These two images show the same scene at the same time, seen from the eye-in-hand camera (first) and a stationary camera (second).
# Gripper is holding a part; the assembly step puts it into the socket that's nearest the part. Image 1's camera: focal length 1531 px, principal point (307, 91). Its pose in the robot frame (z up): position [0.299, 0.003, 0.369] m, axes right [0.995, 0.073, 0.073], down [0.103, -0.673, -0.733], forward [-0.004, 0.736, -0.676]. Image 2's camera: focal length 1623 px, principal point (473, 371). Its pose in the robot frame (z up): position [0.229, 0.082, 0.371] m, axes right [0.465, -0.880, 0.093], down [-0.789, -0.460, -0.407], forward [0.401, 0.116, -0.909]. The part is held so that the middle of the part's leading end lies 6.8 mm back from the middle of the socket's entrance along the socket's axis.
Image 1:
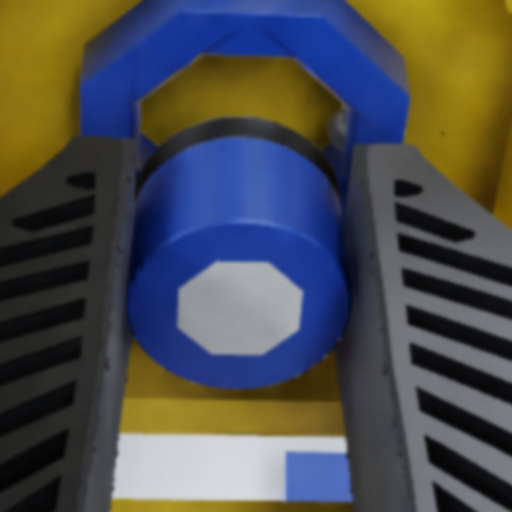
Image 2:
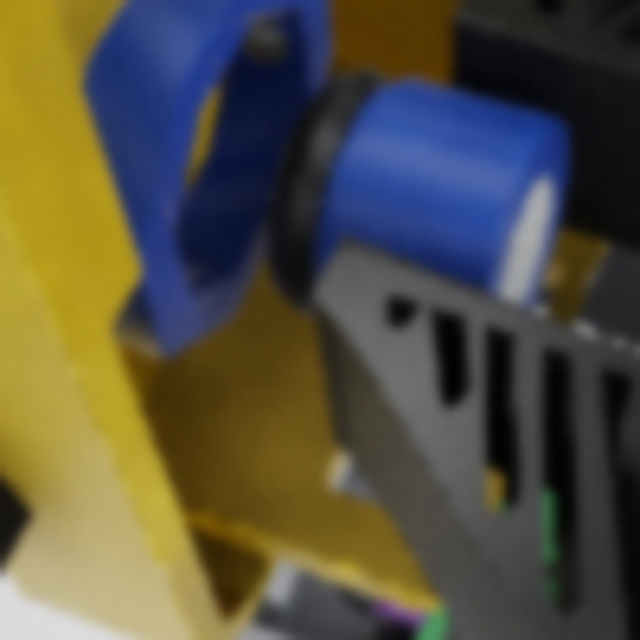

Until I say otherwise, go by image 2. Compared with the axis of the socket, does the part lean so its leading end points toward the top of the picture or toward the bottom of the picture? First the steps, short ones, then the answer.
Leading end at (314, 184)
10 mm back along its center line: (421, 216)
If it were straight, that would be at (422, 221)
The difference has a component of 4.2 px toward the top of the picture
At about 11.8 px/mm, that's 4.2 / 11.8 = 0.4 mm
Its back end leans asin(0.4 / 10) = 2° that way, so its leading end points toward the bottom of the picture
Final answer: Down

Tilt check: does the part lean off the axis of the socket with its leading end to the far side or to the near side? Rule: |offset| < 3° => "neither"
Far side

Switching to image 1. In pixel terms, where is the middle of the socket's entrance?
(241, 145)

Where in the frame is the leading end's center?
(236, 188)

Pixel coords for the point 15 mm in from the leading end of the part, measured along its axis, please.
(238, 279)

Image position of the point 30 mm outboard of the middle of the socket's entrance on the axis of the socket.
(247, 346)

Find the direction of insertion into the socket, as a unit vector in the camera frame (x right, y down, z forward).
[-0.05, -0.61, 0.79]

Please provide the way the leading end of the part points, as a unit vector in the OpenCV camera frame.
[-0.05, -0.55, 0.83]

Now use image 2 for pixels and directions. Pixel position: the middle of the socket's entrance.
(245, 152)

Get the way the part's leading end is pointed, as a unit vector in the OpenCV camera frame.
[-0.93, -0.30, 0.22]

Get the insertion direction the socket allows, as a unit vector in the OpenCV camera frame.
[-0.93, -0.33, 0.15]

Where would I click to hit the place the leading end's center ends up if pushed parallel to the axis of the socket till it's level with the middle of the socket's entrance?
(242, 160)

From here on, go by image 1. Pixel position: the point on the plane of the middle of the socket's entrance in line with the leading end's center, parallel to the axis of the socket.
(235, 148)
